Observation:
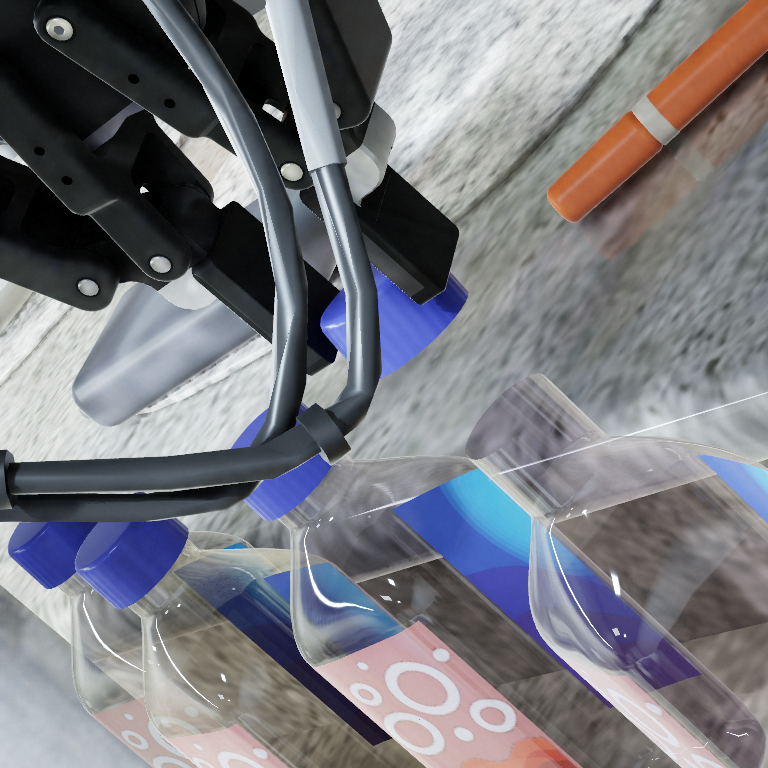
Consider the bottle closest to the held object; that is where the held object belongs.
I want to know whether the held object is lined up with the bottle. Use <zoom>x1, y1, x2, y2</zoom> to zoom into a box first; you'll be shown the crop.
<zoom>260, 240, 540, 520</zoom>
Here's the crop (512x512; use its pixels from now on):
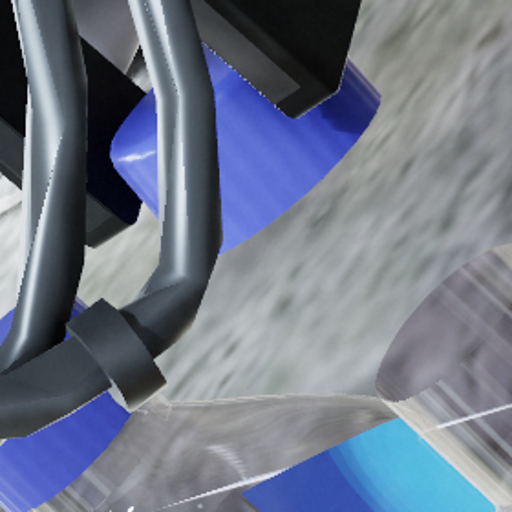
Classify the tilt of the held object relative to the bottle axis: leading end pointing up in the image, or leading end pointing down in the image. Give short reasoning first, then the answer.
Leading end at (285, 174)
10 mm back along its center line: (232, 114)
If it were straight, that would be at (228, 120)
The difference has a component of 7.1 px up in the image
At about 8.18 px/mm, that's 7.1 / 8.18 = 0.9 mm
Its tail end leans asin(0.9 / 10) = 5° that way, so its leading end points down in the image
So: down
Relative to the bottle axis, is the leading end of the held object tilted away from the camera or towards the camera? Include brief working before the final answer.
If it were straight, the held object would be seen about 72° from end-on
It's seen about 77° from end-on
Its tail end leans 77 - 72 = 5° away from the camera, so its leading end points towards the camera
So: towards
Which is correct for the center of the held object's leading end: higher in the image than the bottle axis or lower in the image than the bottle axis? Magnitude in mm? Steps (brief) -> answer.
Leading end at (285, 174), bottle at (450, 322)
Gap along the axis ≈ 29.1 mm
Pushed straight on, it lands at (447, 326)
Its miss has a component of 5.7 px down in the image
Scale that way ≈ 8.03 px/mm
Offset = 5.7 / 8.03 = 0.7 mm
So: lower, 0.7 mm
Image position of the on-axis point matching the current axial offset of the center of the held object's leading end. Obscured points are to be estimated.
(289, 169)
